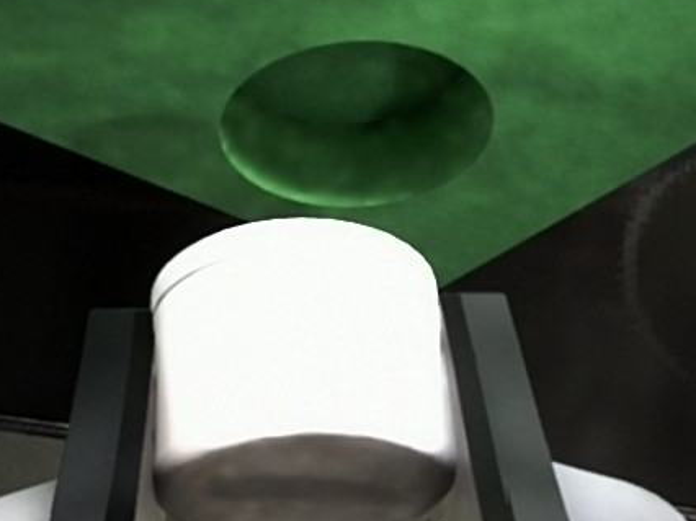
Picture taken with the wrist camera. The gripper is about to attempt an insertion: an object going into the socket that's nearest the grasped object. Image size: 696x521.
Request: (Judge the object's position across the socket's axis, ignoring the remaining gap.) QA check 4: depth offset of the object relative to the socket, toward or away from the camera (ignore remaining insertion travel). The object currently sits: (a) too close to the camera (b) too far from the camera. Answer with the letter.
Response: b
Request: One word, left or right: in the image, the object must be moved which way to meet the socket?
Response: right
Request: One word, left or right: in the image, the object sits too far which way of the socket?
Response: left
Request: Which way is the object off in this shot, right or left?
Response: It's off to the left.
